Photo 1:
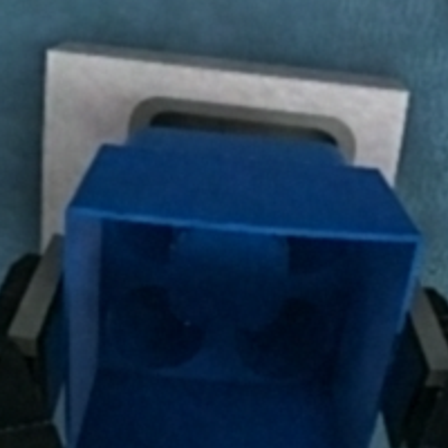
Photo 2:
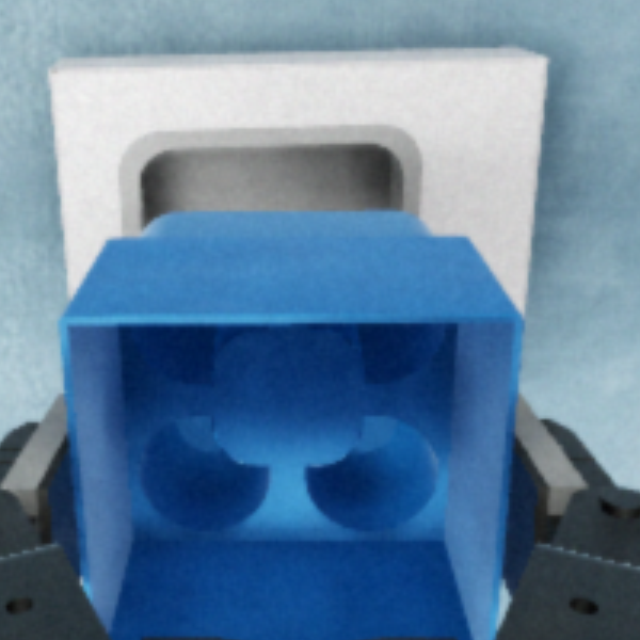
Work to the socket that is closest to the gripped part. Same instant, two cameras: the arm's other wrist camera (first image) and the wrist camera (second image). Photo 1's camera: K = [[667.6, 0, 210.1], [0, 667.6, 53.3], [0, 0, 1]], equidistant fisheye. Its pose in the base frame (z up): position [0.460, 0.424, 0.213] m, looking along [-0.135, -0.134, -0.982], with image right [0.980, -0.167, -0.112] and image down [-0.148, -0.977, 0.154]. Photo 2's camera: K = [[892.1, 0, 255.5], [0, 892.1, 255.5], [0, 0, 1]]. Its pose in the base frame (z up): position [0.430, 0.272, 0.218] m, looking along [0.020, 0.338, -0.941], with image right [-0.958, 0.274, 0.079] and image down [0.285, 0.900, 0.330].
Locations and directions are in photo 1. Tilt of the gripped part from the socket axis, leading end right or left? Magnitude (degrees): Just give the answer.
Left, 6°
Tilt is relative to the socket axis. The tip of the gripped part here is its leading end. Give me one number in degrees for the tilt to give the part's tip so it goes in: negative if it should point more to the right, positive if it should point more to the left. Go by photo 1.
-6°
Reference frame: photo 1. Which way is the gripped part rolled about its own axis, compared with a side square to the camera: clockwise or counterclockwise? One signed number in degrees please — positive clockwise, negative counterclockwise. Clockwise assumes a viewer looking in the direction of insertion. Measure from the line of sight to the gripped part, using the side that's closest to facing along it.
7
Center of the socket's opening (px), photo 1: [232, 213]
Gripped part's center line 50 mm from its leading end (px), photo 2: [289, 486]
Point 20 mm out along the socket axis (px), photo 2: [282, 305]
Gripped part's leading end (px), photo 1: [226, 240]
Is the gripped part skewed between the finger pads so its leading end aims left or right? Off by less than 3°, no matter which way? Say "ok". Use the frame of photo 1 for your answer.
ok
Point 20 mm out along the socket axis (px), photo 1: [227, 240]
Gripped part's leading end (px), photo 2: [286, 349]
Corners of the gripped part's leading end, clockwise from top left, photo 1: [121, 122], [353, 144], [318, 337], [111, 320]
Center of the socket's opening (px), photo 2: [273, 272]
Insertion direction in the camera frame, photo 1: [0.11, -0.15, 0.98]
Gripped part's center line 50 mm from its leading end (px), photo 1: [228, 350]
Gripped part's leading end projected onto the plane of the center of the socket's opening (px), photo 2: [272, 293]
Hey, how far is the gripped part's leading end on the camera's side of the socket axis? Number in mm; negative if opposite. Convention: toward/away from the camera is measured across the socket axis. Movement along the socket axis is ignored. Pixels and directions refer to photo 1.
5.3
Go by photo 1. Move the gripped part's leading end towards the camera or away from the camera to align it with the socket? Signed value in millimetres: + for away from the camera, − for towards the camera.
5.3
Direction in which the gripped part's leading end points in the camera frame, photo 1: [0.01, -0.18, 0.98]
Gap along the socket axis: 30.8 mm
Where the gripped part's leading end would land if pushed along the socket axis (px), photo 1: [235, 198]
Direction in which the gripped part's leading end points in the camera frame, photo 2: [0.02, -0.32, 0.95]
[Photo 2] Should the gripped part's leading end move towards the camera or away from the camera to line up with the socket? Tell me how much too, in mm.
Towards, 5.1 mm
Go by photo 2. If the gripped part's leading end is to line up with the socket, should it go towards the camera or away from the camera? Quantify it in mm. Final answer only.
Towards, 5.1 mm
